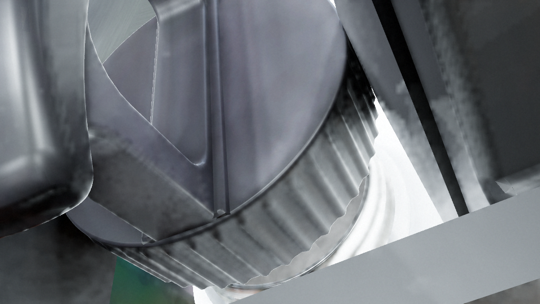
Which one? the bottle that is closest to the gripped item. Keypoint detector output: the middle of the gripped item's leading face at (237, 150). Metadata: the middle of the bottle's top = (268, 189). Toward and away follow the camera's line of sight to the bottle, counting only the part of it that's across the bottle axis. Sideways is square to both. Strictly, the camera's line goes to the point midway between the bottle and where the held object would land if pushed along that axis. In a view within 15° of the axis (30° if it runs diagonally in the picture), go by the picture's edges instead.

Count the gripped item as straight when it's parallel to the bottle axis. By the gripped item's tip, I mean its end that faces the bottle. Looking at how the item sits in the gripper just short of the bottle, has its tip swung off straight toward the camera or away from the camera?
Its tip has swung 1.5° away from the camera.

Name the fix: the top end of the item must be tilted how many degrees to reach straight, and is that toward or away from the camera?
1.5 degrees away from the camera

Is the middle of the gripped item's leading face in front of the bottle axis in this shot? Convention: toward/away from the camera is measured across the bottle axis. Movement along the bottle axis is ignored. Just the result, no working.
yes

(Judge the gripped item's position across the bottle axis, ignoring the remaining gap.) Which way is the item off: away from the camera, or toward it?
toward

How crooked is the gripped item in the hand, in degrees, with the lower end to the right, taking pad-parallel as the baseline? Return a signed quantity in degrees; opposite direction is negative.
-0.8

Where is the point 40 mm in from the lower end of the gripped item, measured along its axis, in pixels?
(132, 28)

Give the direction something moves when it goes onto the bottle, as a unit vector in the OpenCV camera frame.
[0.43, 0.57, 0.70]

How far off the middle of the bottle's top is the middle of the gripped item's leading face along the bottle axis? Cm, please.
2.16 cm

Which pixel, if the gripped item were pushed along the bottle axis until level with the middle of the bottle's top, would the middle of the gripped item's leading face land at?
(276, 196)

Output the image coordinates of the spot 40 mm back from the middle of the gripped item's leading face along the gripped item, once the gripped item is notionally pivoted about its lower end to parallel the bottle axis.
(133, 24)
